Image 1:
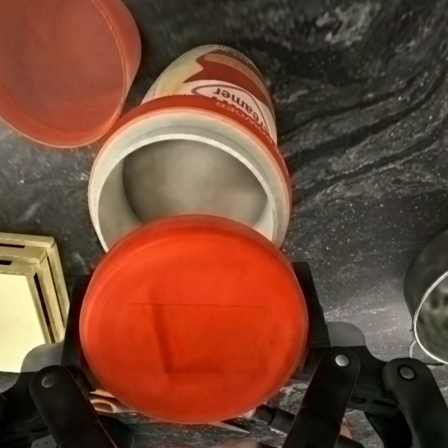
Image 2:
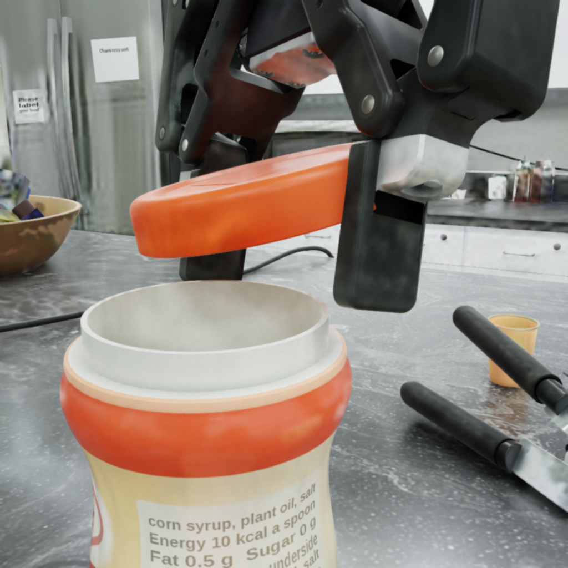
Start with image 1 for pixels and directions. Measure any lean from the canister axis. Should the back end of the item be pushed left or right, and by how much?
Left, 4°
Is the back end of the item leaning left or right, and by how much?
Right, 4°
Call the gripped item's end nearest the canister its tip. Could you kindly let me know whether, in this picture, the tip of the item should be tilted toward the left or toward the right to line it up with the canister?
The tip should be tilted toward the right.
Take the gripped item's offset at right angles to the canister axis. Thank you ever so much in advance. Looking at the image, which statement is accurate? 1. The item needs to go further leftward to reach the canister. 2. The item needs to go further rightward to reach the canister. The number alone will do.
1
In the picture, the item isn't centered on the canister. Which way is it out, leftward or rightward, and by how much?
Rightward, 9.2 mm
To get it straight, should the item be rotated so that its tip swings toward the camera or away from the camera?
Toward the camera
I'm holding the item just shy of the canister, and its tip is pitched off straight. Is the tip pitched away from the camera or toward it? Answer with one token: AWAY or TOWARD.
AWAY
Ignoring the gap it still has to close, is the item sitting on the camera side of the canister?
No
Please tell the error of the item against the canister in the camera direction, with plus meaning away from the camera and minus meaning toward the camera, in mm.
+21.7 mm
